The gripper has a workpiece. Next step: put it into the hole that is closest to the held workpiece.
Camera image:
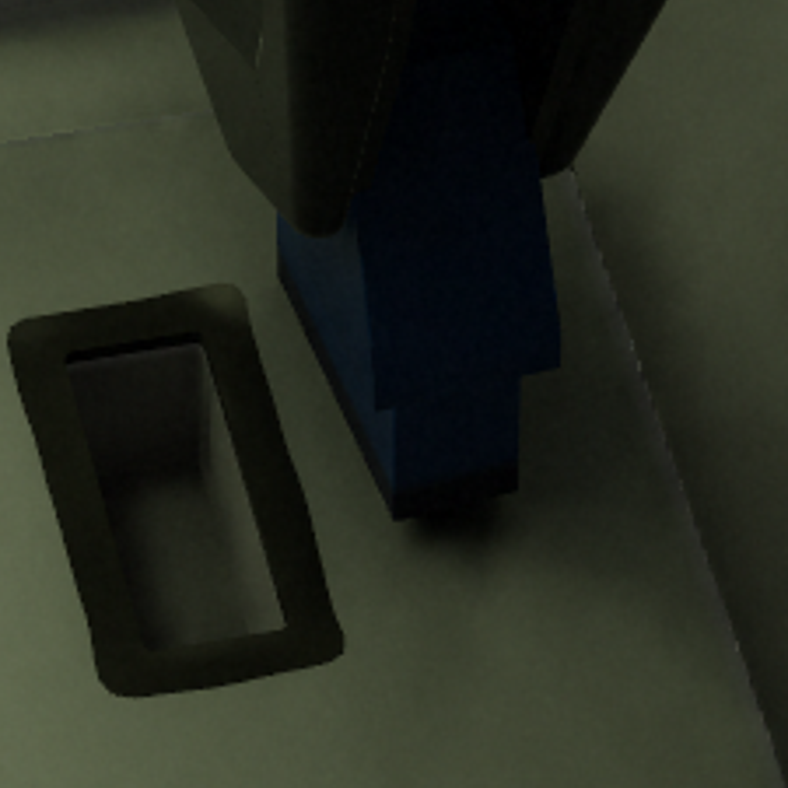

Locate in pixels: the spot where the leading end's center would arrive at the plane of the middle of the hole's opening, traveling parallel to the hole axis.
(394, 395)
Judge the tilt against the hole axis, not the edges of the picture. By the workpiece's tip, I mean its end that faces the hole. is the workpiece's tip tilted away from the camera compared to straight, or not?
no
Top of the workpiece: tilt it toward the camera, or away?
Toward
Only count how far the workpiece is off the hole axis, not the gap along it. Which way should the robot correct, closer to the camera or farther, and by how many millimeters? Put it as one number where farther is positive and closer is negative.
-6.7 mm
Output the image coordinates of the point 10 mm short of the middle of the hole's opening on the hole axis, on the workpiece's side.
(178, 361)
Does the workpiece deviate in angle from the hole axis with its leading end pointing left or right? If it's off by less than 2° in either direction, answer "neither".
Right
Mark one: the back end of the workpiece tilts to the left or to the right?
left
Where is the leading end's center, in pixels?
(395, 381)
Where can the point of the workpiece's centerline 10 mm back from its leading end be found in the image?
(396, 238)
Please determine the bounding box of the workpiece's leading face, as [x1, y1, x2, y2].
[277, 245, 518, 522]
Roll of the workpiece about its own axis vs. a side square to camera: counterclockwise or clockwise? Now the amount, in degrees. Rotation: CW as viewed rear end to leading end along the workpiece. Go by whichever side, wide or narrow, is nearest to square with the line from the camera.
19° counterclockwise
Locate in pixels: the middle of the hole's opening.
(174, 488)
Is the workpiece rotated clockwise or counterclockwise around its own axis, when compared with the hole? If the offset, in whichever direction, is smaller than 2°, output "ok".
Counterclockwise
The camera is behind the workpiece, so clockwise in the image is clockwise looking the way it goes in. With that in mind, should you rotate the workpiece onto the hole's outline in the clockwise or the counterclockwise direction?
Rotate it in the clockwise direction.
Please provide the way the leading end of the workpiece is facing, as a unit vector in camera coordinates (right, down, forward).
[0.03, 0.64, 0.77]
